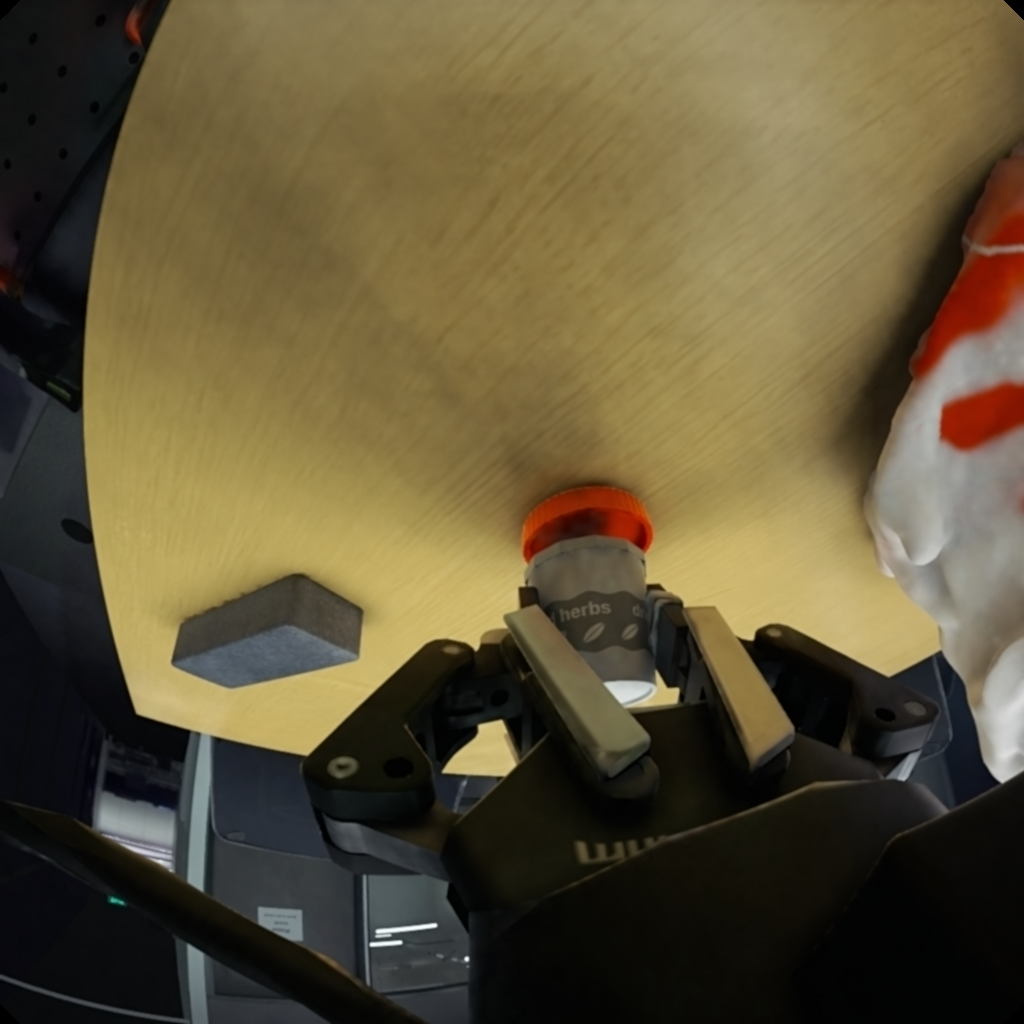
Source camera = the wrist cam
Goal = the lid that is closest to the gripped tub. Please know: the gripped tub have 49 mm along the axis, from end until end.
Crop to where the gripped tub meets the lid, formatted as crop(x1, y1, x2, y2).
crop(460, 450, 780, 770)
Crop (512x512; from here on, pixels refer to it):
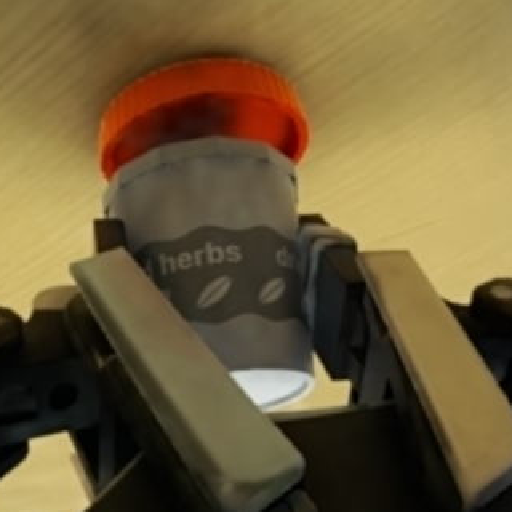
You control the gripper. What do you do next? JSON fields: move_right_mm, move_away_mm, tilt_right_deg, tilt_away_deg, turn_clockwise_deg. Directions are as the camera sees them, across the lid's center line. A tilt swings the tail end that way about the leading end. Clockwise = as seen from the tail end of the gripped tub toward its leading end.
{"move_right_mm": 2.8, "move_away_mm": 3.0, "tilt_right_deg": 1, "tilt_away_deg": 0, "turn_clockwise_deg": 0}
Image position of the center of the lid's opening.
(206, 156)
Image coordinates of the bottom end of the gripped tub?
(200, 192)
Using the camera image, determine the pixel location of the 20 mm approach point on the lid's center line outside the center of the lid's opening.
(219, 228)
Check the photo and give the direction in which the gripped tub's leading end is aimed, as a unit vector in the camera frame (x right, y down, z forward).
[-0.04, -0.79, 0.61]
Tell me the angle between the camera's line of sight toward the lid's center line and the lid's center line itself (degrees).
58
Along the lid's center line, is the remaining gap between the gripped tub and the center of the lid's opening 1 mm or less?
No
